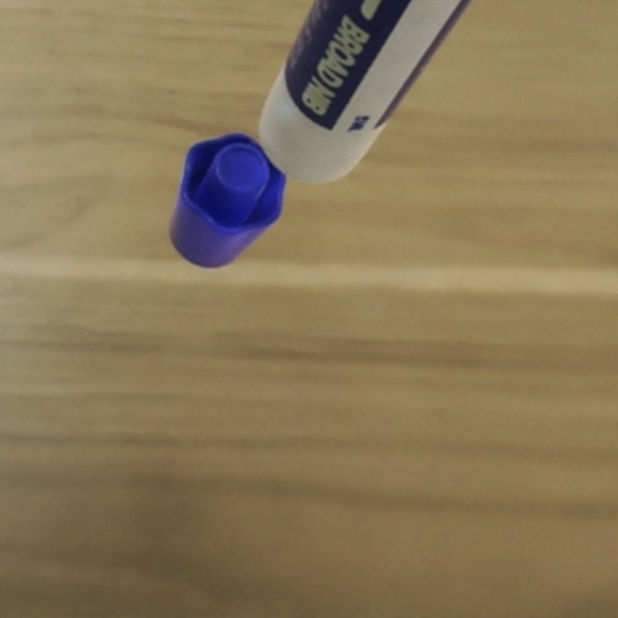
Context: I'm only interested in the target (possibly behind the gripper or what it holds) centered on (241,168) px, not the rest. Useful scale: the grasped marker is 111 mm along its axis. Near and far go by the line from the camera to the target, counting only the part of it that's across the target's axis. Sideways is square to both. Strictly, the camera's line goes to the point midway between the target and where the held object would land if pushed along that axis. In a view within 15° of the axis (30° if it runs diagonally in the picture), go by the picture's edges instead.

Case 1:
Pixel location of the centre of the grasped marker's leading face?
(311,135)
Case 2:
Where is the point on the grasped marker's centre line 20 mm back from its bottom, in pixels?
(348,70)
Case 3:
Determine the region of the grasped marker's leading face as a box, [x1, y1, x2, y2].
[258, 86, 362, 184]
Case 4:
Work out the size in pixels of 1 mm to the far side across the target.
5.2
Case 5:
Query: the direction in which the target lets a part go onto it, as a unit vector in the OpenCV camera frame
[-0.15, 0.29, 0.95]
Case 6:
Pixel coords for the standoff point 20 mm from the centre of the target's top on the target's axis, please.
(271,113)
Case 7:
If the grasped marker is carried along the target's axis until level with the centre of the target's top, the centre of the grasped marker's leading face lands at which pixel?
(280,183)
